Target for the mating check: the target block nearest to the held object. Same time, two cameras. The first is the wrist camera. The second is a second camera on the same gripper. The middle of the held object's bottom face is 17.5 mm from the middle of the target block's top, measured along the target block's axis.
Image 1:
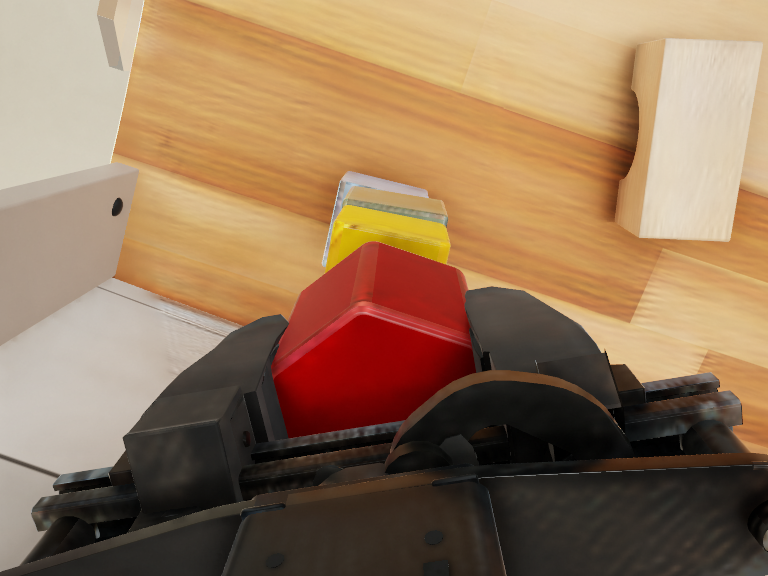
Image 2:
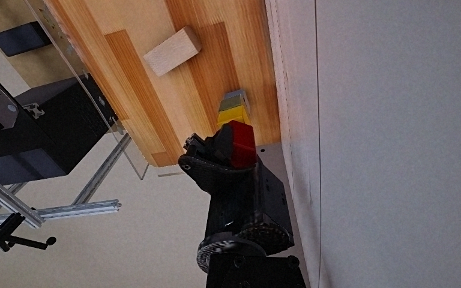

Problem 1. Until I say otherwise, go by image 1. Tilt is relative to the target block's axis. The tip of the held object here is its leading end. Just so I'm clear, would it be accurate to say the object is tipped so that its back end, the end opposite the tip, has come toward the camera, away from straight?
No

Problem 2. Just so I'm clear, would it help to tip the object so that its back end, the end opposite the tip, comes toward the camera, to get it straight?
Yes

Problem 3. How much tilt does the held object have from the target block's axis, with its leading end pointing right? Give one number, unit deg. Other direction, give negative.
-1

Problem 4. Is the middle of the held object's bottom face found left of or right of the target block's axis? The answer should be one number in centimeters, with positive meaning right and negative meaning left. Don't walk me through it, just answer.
+0.3

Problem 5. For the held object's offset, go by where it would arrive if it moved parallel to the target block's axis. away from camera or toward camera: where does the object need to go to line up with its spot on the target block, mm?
toward camera, 4 mm

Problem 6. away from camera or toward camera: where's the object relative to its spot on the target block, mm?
away from camera, 4 mm
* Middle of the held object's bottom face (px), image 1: (387, 329)
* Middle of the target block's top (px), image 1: (380, 290)
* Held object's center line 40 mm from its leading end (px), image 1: (382, 415)
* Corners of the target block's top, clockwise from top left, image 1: (334, 220), (450, 243), (424, 357), (313, 335)
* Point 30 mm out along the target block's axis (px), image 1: (374, 328)
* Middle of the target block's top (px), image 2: (234, 131)
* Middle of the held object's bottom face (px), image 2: (235, 137)
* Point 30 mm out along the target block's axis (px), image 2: (232, 147)
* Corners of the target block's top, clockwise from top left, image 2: (216, 124), (242, 116), (251, 137), (226, 144)
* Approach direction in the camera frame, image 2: [0.06, -0.60, 0.80]
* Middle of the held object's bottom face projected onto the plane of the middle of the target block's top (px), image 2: (236, 128)
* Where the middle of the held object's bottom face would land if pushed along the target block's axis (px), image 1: (389, 306)
